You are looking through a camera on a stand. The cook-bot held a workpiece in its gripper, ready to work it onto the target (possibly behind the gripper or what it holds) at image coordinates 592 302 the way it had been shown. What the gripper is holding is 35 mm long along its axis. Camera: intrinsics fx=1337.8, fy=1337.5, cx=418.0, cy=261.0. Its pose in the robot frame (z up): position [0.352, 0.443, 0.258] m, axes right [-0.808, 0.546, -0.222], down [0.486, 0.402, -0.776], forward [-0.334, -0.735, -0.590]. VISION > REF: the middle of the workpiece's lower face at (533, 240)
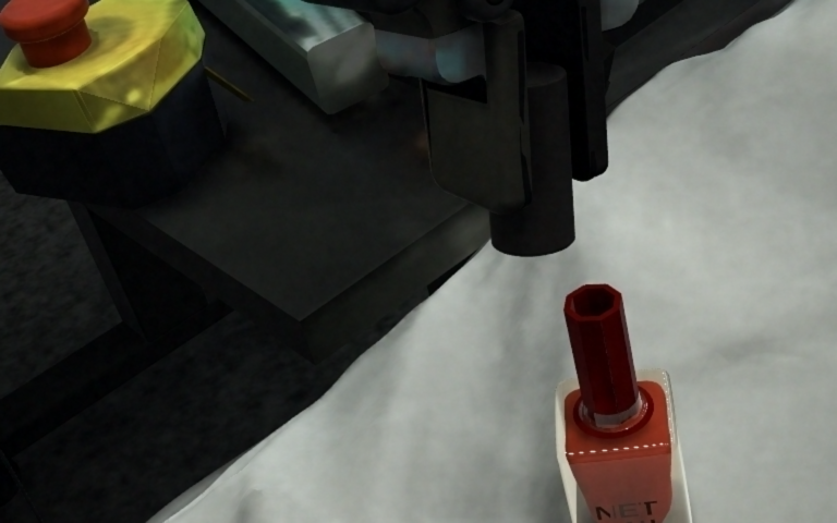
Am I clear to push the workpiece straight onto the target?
No. Tilt the workpiece's rear end 7° to the left and 13° toward the viewer, pivoting on its leading end. Shift the workpiece 0.94 cm to the right and 0.43 cm away from the viewer. Then slide it straight on.

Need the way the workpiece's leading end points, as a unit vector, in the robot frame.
[0.23, 0.13, -0.96]

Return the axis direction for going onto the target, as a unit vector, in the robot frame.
[0.00, 0.00, -1.00]

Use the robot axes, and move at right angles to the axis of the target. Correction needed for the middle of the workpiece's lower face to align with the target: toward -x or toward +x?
-x

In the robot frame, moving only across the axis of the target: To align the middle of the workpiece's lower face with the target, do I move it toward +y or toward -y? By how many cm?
+y, 0.13 cm
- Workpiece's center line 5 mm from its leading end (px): (531, 217)
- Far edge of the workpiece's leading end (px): (529, 224)
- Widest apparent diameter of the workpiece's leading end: 84 px
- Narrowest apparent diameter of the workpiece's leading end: 33 px
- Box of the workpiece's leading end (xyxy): [491, 224, 575, 257]
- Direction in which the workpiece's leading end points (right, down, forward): [0.10, 0.91, 0.40]
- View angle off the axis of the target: 50°
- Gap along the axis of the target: 2.23 cm
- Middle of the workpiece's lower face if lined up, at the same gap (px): (576, 218)
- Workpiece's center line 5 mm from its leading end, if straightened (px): (528, 220)
